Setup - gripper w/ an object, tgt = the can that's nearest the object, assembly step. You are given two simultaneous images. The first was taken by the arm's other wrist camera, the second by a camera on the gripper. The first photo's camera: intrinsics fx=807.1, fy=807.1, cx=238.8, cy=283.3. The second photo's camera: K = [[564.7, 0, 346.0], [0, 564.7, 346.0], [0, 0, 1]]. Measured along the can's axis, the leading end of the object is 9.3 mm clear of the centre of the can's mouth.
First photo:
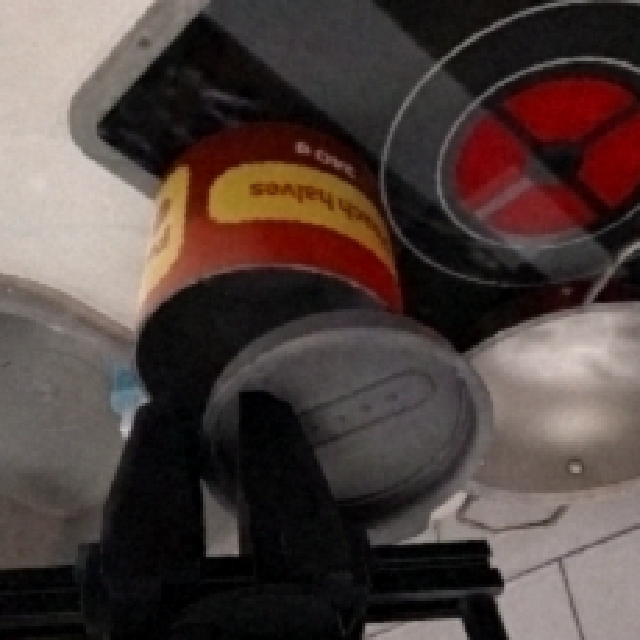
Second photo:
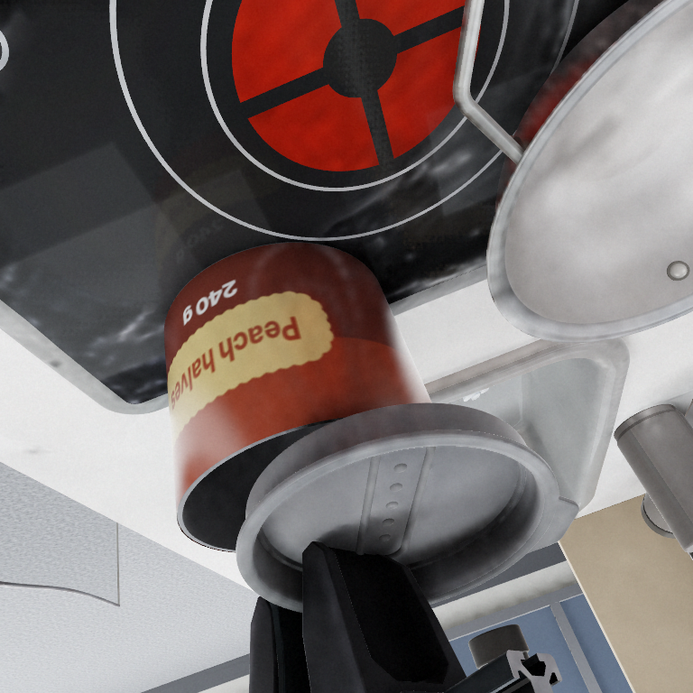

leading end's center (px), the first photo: (337, 414)
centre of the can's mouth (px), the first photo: (270, 365)
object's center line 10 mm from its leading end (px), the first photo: (345, 446)
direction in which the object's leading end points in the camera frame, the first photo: [-0.08, -0.56, 0.82]
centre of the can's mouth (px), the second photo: (320, 494)
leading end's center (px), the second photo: (390, 499)
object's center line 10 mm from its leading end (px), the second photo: (401, 541)
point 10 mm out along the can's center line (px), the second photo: (330, 534)
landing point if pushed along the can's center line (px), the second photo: (377, 461)
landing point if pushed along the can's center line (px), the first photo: (335, 383)
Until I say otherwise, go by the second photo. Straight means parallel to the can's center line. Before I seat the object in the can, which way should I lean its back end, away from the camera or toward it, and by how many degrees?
Away from the camera, by 10 degrees.
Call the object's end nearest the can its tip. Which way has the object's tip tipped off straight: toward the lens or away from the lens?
Away from the lens, by 10°.
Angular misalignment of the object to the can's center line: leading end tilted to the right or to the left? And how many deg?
right, 4 deg
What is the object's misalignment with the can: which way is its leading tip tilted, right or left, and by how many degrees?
Right, 4 degrees
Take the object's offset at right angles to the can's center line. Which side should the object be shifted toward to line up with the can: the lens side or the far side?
the far side
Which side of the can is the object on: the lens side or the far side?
the lens side
